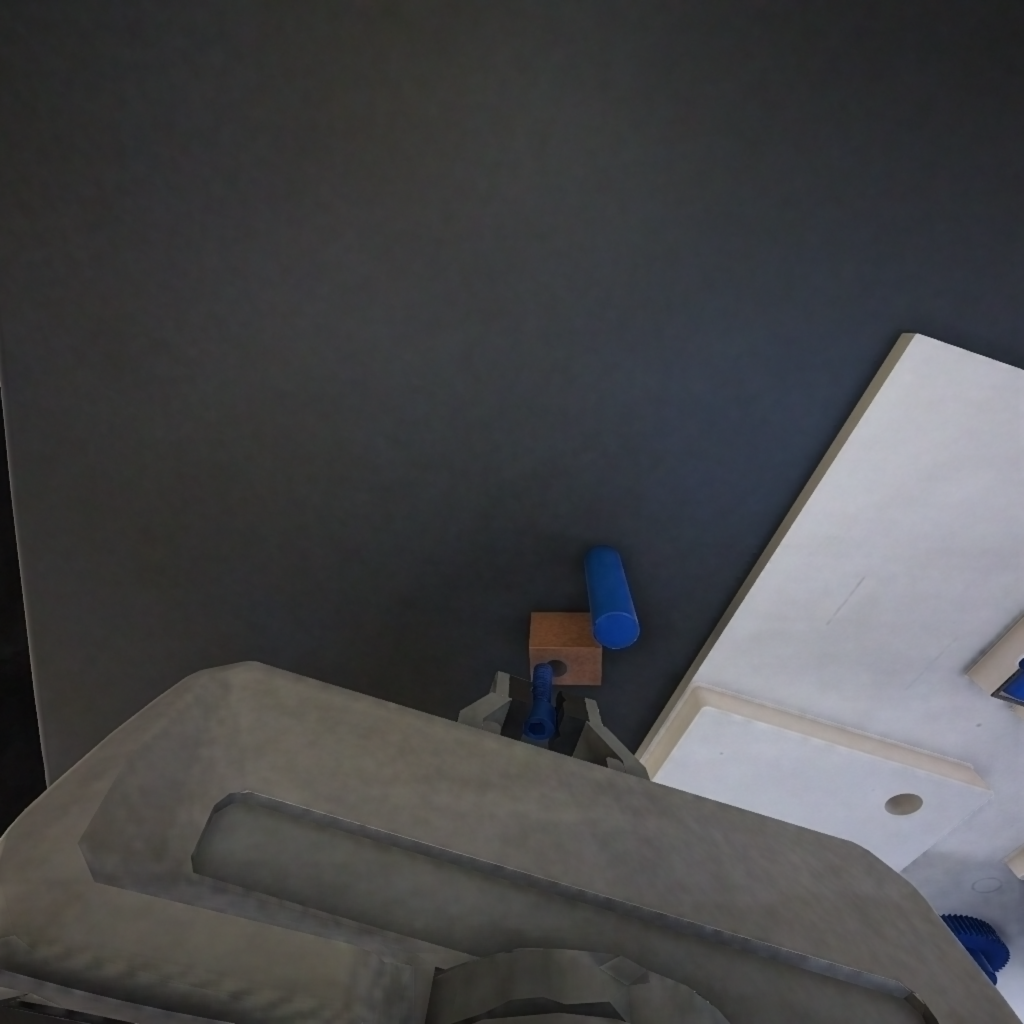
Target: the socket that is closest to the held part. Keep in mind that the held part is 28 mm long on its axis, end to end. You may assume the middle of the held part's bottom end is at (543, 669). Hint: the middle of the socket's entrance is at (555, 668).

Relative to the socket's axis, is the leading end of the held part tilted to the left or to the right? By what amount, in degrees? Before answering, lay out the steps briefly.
Leading end at (543, 669)
20 mm back along its center line: (540, 710)
If it were straight, that would be at (542, 707)
The difference has a component of 1.5 px to the left
At about 2.59 px/mm, that's 1.5 / 2.59 = 0.6 mm
Its back end leans asin(0.6 / 20) = 2° that way, so its leading end points to the right
Answer: Right, 2 deg
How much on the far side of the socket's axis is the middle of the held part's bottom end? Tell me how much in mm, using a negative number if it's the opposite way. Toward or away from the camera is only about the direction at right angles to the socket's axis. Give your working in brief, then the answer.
Leading end at (543, 669), socket at (555, 668)
Gap along the axis ≈ 6.8 mm
Pushed straight in, it lands at (543, 658)
Its miss has a component of 9.4 px nearer to the camera
Scale that way ≈ 1.75 px/mm
Offset = 9.4 / 1.75 = 5.4 mm
Answer: -5.4
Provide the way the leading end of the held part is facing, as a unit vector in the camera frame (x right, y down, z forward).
[0.11, -0.46, 0.88]
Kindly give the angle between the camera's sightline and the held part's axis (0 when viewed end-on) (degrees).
48 deg
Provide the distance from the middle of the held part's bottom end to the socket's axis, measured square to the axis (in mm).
7.6 mm
